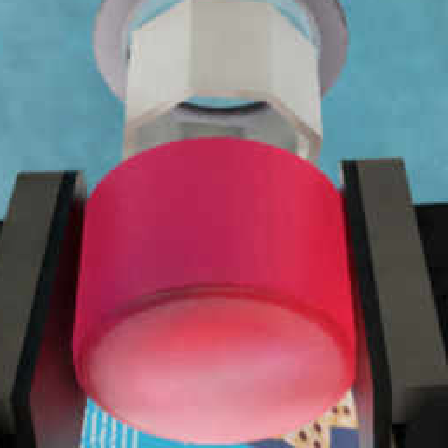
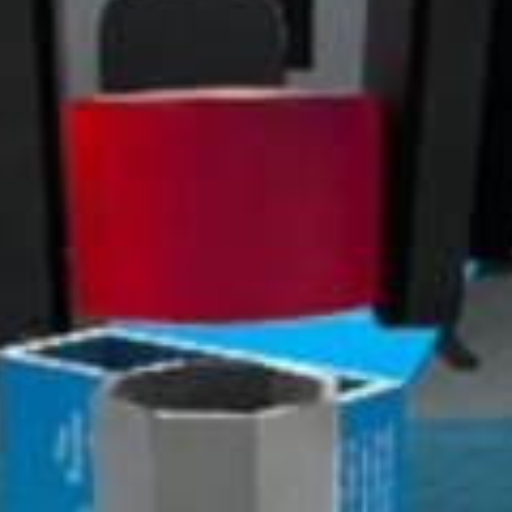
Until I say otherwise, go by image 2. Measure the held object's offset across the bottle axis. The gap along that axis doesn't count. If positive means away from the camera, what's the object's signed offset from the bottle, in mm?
+2 mm
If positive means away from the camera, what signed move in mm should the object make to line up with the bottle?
-2 mm
